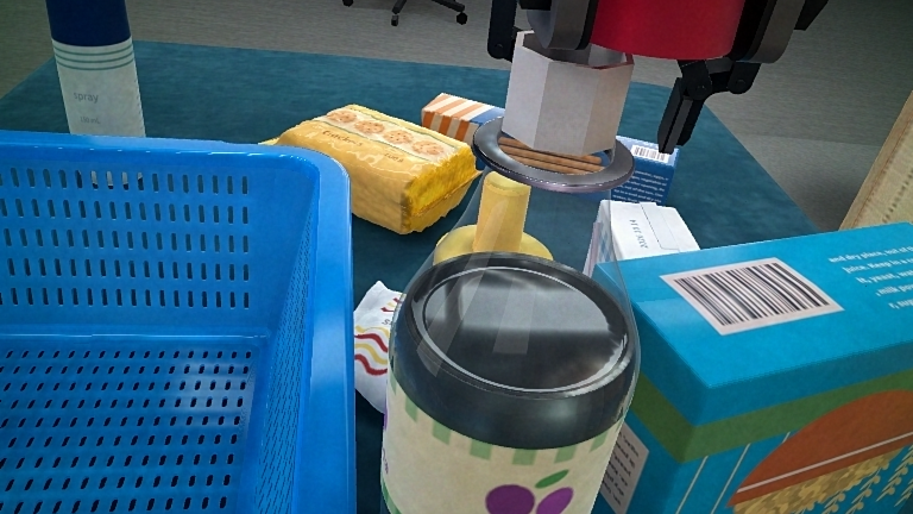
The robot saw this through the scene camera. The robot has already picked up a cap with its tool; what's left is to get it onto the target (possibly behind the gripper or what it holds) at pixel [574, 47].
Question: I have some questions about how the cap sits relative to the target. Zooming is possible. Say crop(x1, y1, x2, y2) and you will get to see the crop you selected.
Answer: crop(380, 0, 840, 460)
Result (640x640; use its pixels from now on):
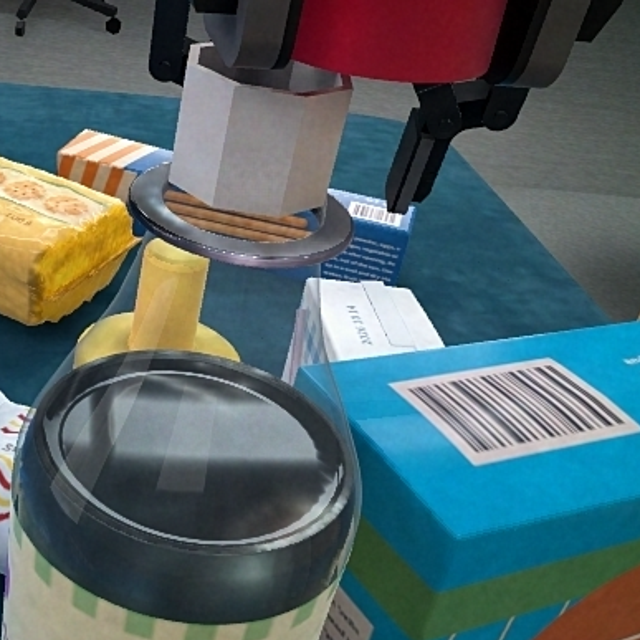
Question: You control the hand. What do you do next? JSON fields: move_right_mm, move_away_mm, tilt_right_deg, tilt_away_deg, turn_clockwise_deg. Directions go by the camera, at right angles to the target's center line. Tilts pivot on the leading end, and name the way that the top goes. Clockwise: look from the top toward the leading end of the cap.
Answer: {"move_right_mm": -12.9, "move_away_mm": 2.4, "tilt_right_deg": 2, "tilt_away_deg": -1, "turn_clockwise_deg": 0}
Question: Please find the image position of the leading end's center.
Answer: (373, 48)
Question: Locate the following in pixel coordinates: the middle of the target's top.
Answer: (269, 66)
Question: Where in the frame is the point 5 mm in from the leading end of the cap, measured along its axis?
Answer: (381, 9)
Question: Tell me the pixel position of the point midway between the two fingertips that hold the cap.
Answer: (382, 4)
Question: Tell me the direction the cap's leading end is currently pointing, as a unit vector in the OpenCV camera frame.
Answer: [-0.07, 0.84, 0.53]
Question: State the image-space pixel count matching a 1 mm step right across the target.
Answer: 7.2
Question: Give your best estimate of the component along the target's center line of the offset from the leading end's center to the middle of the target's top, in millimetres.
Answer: 5.3
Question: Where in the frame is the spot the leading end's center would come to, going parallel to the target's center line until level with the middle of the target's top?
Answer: (362, 88)
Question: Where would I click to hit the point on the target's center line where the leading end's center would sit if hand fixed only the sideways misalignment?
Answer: (277, 27)
